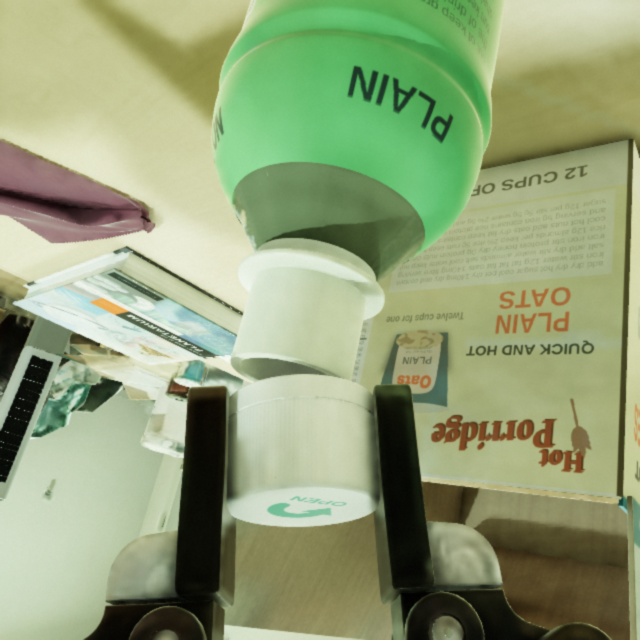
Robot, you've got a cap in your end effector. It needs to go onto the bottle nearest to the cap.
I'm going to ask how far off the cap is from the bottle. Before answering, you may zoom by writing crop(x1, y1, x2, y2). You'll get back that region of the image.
crop(100, 280, 410, 590)
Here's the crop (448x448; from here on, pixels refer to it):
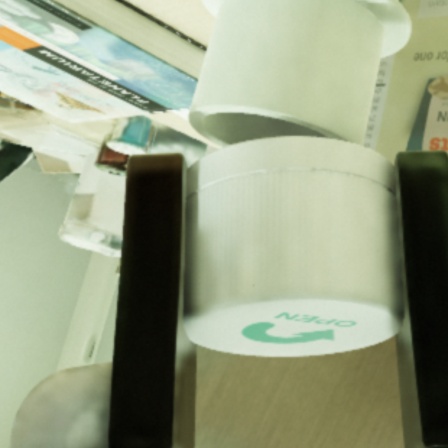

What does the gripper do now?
Swing the cap's tail end 13° left and 11° away from the camera, pivoting on its leading end. Shift the cap 4 mm left and 2 mm toward the camera. Then push it straight on.

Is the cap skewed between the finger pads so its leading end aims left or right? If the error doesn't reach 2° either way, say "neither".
neither
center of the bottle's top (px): (273,141)
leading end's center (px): (290,183)
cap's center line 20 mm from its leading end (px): (293,325)
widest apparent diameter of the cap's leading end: 217 px
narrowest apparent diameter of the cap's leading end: 87 px
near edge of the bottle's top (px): (278,114)
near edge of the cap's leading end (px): (298,135)
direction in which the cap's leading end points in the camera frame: [-0.03, -0.85, 0.52]
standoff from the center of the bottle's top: 5 mm
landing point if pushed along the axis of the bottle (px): (298,150)
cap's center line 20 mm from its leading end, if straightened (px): (257,326)
